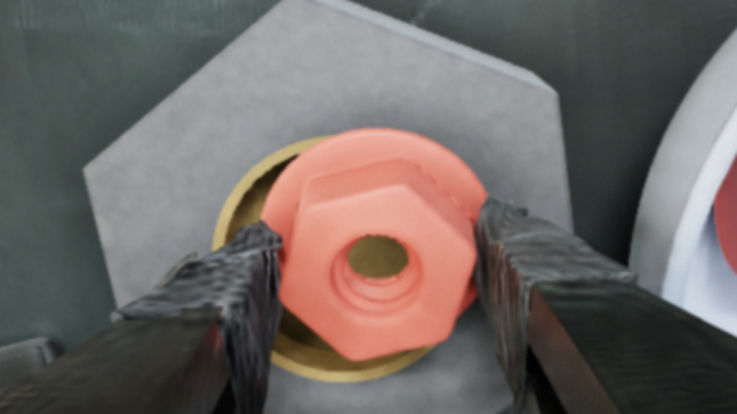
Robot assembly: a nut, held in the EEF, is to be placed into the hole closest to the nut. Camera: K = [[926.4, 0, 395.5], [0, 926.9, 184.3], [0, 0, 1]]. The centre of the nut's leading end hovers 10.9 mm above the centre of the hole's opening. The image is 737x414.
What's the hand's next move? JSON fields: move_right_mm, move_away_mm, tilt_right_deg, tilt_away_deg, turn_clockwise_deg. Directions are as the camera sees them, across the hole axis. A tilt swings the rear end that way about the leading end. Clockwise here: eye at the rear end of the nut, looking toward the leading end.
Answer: {"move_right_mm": -5.2, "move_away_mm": 8.1, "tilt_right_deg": 0, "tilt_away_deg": -7, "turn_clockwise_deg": 0}
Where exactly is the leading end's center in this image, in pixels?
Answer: x=378, y=237
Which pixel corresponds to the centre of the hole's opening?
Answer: x=342, y=263
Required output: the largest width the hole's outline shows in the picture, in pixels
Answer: 238
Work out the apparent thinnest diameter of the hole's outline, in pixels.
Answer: 224
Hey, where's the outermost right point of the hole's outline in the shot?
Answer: x=460, y=272
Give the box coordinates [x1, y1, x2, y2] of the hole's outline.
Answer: [223, 146, 460, 371]
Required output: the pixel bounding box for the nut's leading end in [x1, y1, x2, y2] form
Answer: [260, 125, 495, 340]
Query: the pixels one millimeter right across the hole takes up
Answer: 6.2
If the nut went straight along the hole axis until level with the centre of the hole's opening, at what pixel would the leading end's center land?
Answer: x=378, y=217
